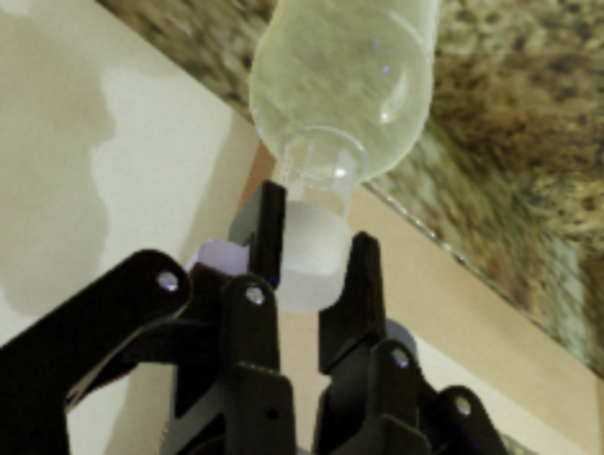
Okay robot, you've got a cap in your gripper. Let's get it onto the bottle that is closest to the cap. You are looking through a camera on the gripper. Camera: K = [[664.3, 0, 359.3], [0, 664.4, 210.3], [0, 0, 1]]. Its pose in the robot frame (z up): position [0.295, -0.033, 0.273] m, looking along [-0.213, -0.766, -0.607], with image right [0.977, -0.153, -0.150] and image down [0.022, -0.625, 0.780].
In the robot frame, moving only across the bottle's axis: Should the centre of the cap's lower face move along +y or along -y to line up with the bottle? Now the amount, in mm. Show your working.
Move right ≈ 0.5 mm, along [0.93, -0.36, 0.00]
Move to the far side ≈ -3.3 mm, along [-0.36, -0.93, 0.00]
y: 0.5 × -0.36 + -3.3 × -0.93 = 2.9 mm
Final answer: +y, 2.9 mm
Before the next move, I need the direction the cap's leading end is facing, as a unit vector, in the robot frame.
[-0.02, -0.01, -1.00]
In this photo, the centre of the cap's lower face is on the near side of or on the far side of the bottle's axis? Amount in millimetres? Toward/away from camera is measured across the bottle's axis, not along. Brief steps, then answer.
Leading end at (303, 231), bottle at (312, 204)
Gap along the axis ≈ 7.6 mm
Pushed straight on, it lands at (308, 211)
Its miss has a component of 6.9 px to the far side
Scale that way ≈ 2.07 px/mm
Offset = 6.9 / 2.07 = 3.3 mm
Final answer: Far side, 3.3 mm
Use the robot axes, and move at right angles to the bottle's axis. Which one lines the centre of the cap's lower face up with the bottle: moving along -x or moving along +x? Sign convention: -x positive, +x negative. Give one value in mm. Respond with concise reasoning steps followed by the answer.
Move right ≈ 0.5 mm, along [0.93, -0.36, 0.00]
Move to the far side ≈ -3.3 mm, along [-0.36, -0.93, 0.00]
x: 0.5 × 0.93 + -3.3 × -0.36 = 1.7 mm
Final answer: -1.7
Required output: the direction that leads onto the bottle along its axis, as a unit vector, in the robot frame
[0.00, 0.00, -1.00]
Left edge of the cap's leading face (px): (255, 220)
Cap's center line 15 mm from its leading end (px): (293, 275)
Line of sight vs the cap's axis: 54°
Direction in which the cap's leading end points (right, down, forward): [0.13, -0.77, 0.62]
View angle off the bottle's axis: 53°
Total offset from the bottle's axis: 3.4 mm
